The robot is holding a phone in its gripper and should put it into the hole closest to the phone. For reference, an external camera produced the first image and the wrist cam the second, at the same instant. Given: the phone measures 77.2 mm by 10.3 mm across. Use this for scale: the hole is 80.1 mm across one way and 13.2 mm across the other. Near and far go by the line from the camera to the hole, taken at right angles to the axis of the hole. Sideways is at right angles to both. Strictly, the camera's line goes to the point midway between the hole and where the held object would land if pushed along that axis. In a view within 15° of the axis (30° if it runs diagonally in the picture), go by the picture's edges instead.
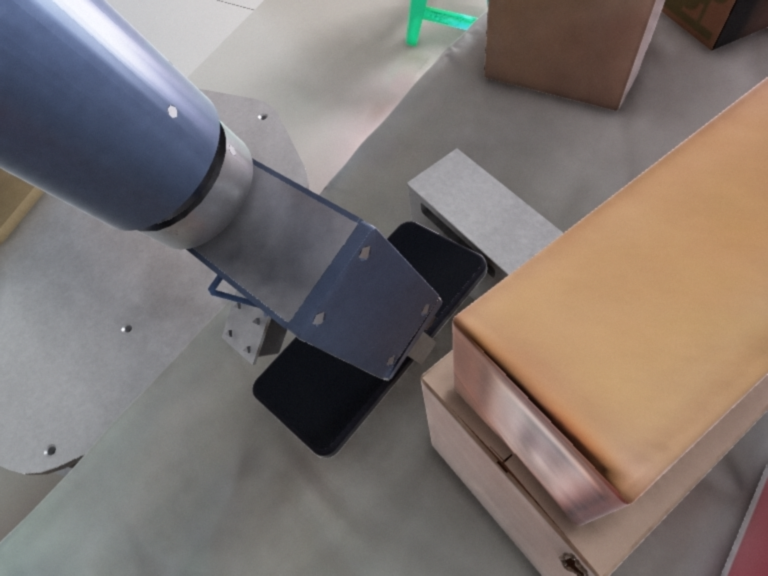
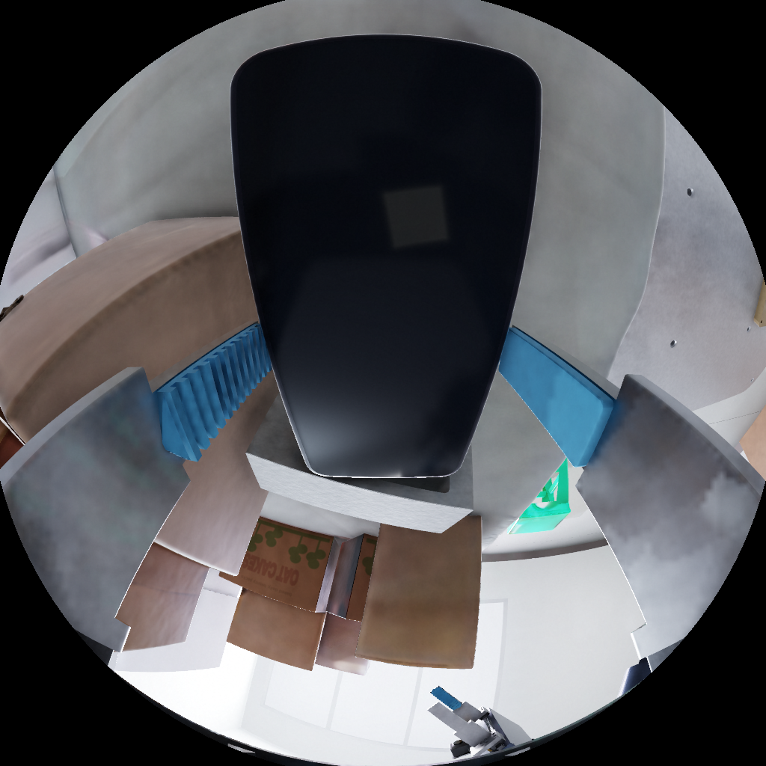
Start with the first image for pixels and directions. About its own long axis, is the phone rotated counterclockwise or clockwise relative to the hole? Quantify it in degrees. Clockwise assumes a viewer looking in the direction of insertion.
Counterclockwise, 9°
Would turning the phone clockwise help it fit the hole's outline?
Yes.
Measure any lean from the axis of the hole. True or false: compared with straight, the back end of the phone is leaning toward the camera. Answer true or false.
true
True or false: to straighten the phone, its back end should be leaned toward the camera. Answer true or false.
false
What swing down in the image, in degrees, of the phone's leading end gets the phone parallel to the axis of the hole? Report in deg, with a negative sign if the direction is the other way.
11
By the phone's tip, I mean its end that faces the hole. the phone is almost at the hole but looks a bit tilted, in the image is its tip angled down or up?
its tip is angled up.
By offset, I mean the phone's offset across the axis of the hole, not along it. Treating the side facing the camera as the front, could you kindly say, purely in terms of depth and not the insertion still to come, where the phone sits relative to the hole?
In front of it
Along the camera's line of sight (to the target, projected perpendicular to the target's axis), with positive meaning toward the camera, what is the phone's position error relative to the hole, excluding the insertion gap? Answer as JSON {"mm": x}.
{"mm": 4}
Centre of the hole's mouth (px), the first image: (456, 239)
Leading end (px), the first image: (447, 240)
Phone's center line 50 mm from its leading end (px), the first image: (403, 290)
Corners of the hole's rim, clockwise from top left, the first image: (420, 201), (495, 269), (494, 279), (421, 212)
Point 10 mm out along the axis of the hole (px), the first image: (445, 246)
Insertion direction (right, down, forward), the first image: [0.78, -0.58, 0.22]
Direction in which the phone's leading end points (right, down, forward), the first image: [0.64, -0.71, 0.28]
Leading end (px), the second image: (383, 471)
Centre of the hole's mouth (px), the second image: (381, 469)
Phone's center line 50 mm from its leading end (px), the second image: (384, 403)
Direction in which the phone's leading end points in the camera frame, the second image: [0.00, 0.76, 0.65]
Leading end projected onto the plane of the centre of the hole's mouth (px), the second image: (381, 477)
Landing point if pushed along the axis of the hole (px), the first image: (455, 234)
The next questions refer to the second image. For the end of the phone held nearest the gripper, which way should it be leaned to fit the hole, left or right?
right
